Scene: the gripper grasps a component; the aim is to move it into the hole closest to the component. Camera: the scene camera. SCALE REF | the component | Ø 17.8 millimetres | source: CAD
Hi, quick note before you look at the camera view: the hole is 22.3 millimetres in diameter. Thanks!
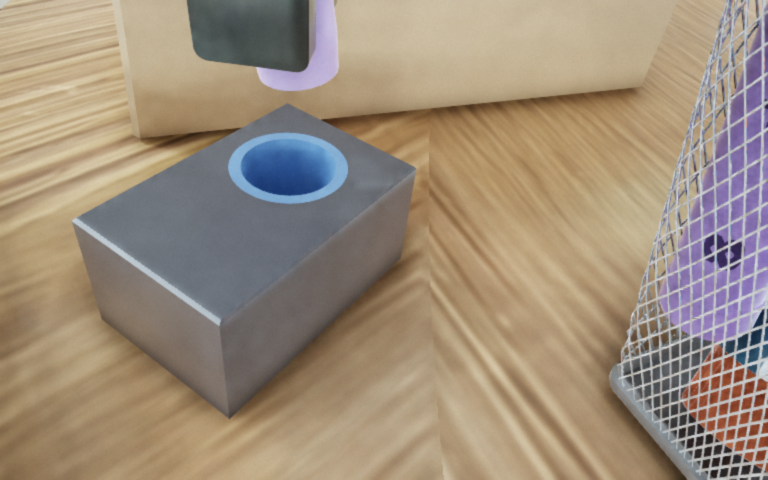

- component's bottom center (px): [299, 72]
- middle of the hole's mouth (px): [289, 165]
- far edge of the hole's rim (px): [289, 138]
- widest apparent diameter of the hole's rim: 96 px
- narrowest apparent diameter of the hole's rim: 56 px
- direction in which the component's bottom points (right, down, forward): [0.05, 0.74, 0.67]
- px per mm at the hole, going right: 4.3
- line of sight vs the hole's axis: 53.7°
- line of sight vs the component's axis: 63.6°
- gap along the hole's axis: 24.4 mm
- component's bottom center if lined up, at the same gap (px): [289, 70]
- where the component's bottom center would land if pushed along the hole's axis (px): [297, 166]
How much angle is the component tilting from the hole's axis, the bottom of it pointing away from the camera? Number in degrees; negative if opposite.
-1.4
